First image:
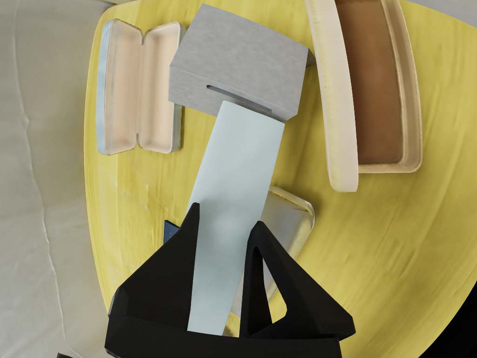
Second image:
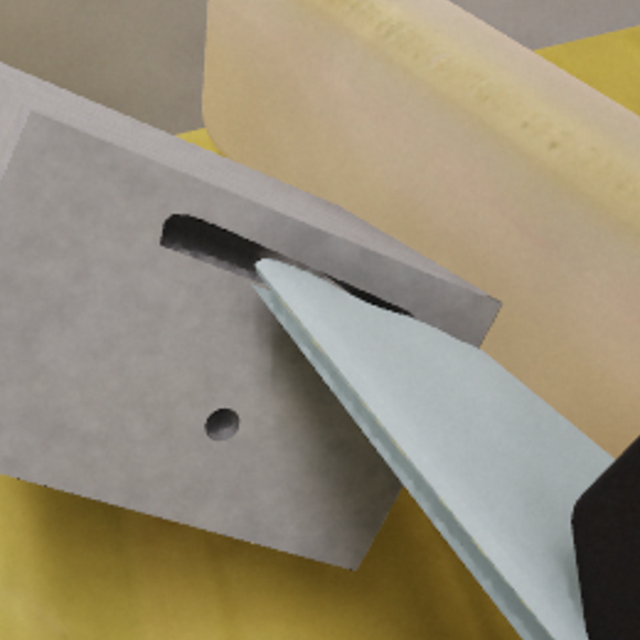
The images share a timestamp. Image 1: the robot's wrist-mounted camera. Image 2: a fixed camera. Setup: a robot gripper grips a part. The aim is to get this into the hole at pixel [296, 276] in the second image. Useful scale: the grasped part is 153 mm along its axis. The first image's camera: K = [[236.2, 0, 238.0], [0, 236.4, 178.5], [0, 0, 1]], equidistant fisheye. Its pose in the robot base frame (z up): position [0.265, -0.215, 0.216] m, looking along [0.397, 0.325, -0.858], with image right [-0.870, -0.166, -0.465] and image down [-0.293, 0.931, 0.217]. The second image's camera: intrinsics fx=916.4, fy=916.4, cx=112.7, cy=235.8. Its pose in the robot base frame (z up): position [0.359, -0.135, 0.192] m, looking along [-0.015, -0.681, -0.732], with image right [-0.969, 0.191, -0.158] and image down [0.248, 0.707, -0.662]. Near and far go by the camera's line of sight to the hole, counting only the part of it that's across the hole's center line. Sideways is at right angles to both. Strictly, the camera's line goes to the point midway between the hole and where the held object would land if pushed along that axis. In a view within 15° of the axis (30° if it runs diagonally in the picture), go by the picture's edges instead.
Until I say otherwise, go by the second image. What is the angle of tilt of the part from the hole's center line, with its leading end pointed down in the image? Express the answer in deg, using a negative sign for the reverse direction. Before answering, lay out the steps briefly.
Leading end at (376, 313)
30 mm back along its center line: (494, 428)
If it were straight, that would be at (504, 412)
The difference has a component of 18.8 px down in the image
At about 8.93 px/mm, that's 18.8 / 8.93 = 2.1 mm
Its back end leans asin(2.1 / 30) = 4° that way, so its leading end points up in the image
Final answer: -4

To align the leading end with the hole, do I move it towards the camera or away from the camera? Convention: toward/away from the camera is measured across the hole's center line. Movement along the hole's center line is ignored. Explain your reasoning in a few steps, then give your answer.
The second image: leading end at (376, 313), hole at (296, 276)
The first image: leading end at (255, 112), hole at (240, 98)
Let g be the gap along the axis, d the offset away from the second image's camera, and s the offset downward in the second image
s ≈ -3.1 mm
In the second image it looks 11.9 mm out along the axis: 0.51 g + 0.86 d + 0.02 s = 11.9
In the first image it looks 5.5 mm out along the axis: 0.89 g + 0.2 d + 0.42 s = 5.5
Solving: g = 5.2 mm, d = 10.8 mm
Final answer: Towards
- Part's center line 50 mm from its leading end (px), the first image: (232, 192)
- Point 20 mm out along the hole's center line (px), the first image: (232, 127)
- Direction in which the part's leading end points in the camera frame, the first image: [0.27, -0.96, 0.08]
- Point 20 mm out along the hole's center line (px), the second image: (360, 330)
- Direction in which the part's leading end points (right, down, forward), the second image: [-0.18, -0.36, 0.92]
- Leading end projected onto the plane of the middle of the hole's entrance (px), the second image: (359, 300)
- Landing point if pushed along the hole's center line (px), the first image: (257, 104)

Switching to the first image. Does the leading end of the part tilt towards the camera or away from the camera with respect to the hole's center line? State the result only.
Towards
